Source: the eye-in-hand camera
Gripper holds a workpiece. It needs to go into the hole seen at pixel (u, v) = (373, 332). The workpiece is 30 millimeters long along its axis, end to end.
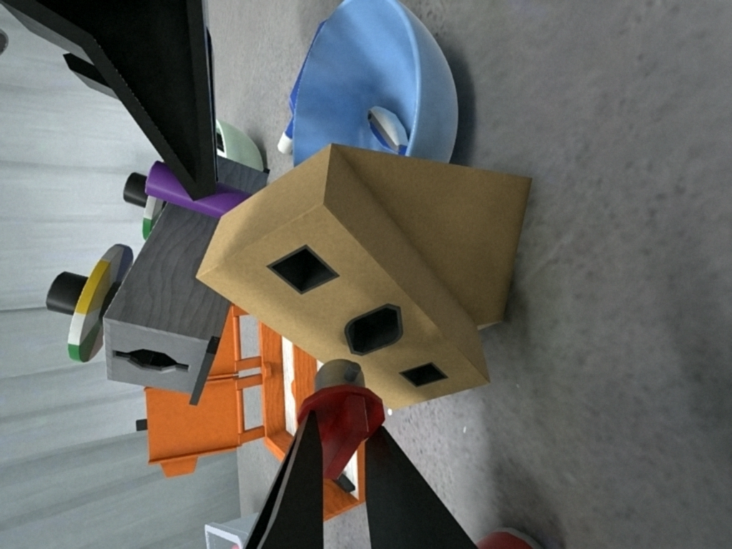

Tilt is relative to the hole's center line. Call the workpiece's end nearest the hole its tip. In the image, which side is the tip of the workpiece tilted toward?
Left
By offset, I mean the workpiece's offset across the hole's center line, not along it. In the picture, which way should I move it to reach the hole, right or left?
right
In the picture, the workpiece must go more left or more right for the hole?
More right
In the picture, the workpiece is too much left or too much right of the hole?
Too much left
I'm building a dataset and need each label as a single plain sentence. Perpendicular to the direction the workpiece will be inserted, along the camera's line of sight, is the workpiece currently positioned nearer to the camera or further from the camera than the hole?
It is positioned further from the camera.
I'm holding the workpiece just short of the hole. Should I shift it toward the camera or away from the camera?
I should shift it toward the camera.
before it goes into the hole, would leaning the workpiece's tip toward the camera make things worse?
no
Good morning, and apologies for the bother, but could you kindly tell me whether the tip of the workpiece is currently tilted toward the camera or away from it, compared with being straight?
Away
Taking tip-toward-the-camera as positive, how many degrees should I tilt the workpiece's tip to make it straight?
14 degrees
